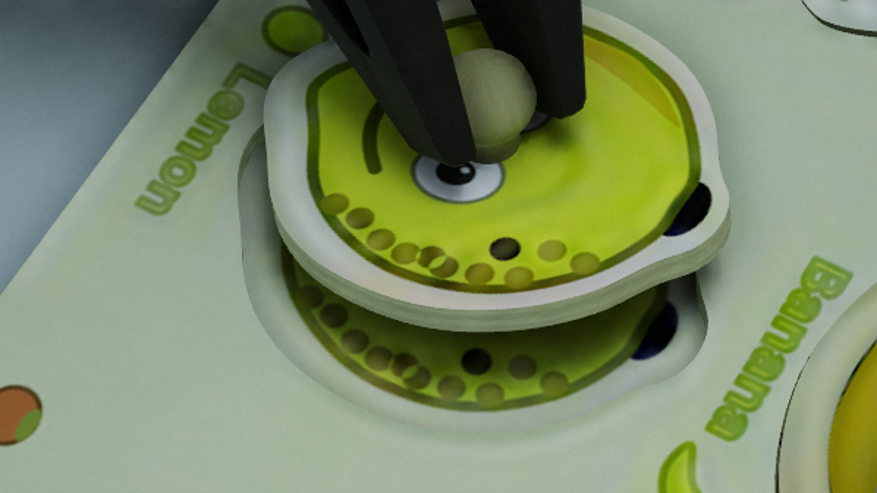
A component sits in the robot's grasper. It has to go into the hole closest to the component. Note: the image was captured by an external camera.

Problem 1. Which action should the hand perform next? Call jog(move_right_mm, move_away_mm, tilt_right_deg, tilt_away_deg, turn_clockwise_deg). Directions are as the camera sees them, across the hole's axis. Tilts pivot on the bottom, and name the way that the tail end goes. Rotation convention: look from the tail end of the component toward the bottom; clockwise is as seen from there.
jog(-2.9, -5.2, 6, -11, 0)

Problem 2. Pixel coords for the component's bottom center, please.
(493, 168)

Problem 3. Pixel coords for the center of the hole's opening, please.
(468, 243)

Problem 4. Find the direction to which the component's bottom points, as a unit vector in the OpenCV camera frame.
[0.12, 0.66, 0.75]

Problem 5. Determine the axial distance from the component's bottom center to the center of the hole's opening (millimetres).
7.8 mm

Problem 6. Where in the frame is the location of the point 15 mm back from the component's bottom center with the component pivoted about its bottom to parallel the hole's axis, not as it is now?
(494, 96)

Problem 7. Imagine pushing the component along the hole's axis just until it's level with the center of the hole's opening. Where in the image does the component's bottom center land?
(493, 205)
